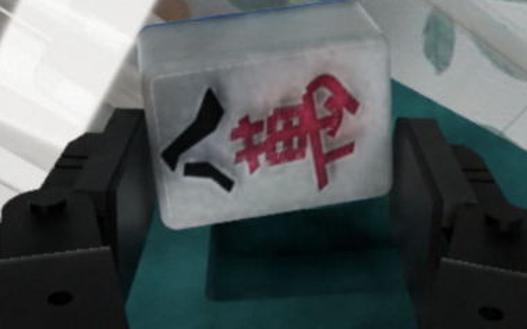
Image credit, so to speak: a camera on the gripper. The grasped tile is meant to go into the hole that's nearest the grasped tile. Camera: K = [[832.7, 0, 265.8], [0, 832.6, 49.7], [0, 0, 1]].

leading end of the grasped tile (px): [271, 186]
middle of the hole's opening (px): [329, 248]
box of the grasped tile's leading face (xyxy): [159, 143, 394, 236]
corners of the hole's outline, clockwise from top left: [211, 215], [439, 200], [466, 286], [203, 302]
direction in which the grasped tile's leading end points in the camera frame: [0.08, 0.92, 0.39]
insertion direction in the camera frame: [0.08, 0.90, 0.43]
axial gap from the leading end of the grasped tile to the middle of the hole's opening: 13.2 mm
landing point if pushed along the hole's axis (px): [276, 240]
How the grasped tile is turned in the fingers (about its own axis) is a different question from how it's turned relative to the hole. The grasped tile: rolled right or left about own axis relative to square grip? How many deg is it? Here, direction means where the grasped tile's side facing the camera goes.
10.5 deg right
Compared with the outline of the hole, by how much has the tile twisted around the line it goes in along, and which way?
Anticlockwise, 9.5°.
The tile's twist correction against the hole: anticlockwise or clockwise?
The twist correction is clockwise.
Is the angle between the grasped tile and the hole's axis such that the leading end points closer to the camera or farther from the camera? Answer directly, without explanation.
closer
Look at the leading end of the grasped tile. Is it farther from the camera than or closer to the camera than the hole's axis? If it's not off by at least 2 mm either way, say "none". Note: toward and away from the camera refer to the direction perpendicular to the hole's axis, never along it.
farther
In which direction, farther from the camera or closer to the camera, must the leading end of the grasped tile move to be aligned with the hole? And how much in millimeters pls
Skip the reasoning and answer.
3.5 mm closer
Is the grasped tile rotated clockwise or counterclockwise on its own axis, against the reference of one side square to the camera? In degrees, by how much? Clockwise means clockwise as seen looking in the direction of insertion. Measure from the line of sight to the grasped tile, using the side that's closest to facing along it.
7.1 deg counterclockwise
